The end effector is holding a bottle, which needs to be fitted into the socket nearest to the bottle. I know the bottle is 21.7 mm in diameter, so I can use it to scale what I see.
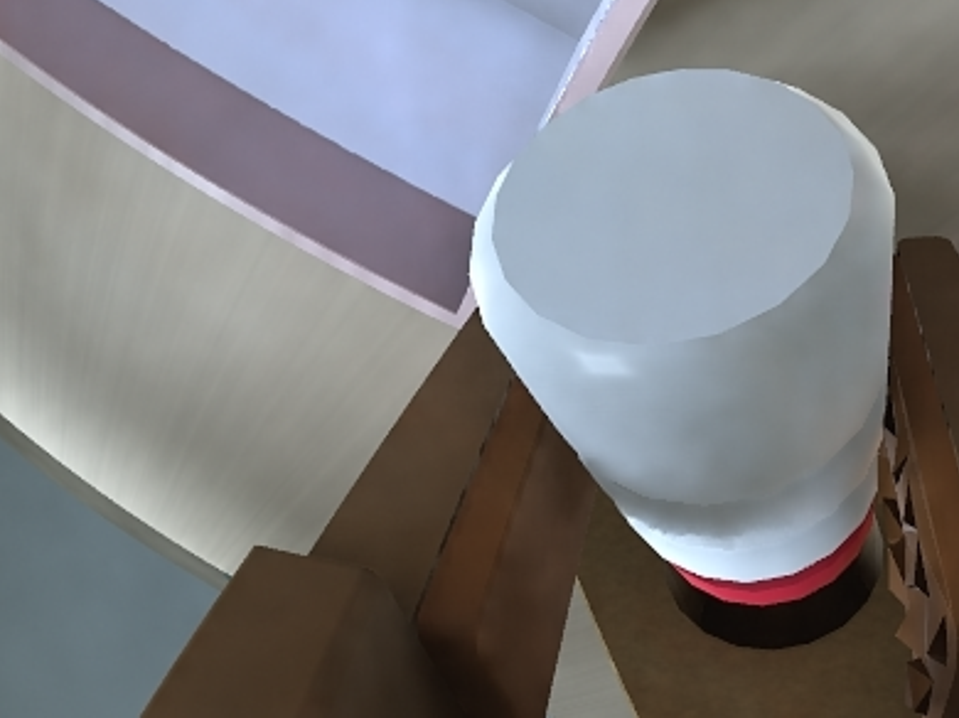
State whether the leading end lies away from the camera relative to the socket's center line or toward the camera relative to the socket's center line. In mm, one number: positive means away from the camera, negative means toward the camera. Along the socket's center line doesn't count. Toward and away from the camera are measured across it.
-3.1
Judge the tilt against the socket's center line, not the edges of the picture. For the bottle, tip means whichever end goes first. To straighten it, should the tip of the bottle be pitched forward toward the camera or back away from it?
The tip should be pitched forward toward the camera.
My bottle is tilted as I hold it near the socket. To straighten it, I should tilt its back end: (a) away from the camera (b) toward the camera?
a
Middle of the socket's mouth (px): [772, 550]
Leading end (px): [762, 501]
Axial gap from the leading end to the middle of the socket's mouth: 15.8 mm
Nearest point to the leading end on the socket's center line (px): [756, 475]
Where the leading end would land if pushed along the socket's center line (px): [778, 573]
